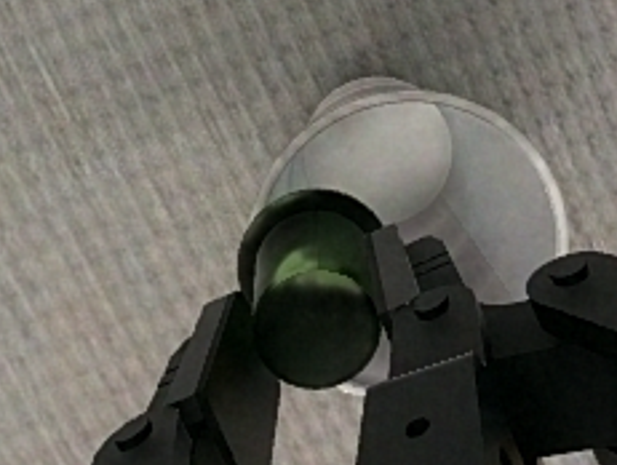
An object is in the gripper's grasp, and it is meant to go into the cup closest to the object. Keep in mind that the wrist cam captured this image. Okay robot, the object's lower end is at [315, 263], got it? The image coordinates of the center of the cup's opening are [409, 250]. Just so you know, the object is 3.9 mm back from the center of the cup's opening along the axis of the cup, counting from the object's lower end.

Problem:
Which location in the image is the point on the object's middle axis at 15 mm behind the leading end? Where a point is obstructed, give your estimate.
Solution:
[316, 296]
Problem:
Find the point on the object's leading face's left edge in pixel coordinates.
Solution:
[238, 277]
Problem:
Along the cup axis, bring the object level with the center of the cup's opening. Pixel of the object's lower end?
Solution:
[315, 256]
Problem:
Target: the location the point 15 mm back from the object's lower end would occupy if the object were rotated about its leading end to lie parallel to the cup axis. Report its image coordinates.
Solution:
[316, 295]
